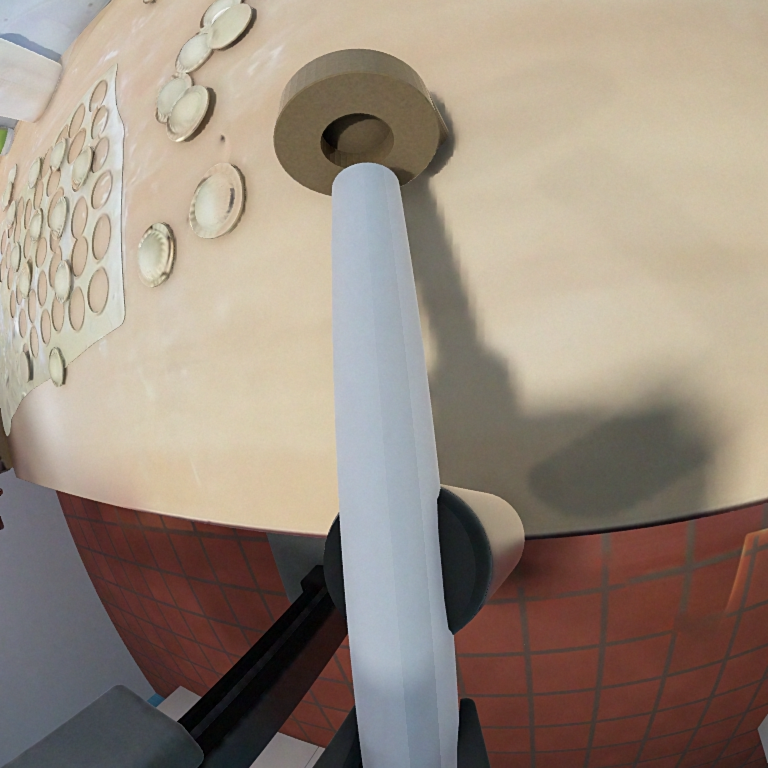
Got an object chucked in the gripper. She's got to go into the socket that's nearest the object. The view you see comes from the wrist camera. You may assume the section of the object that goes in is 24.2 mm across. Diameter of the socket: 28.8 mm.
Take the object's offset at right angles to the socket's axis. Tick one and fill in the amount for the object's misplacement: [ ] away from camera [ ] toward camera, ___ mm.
Away from camera, 4 mm
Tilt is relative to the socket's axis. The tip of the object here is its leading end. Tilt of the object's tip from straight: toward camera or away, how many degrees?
Away, 4°
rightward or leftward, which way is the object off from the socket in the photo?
rightward
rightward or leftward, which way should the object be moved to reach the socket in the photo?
leftward
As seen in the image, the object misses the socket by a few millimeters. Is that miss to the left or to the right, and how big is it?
To the right, 1 mm
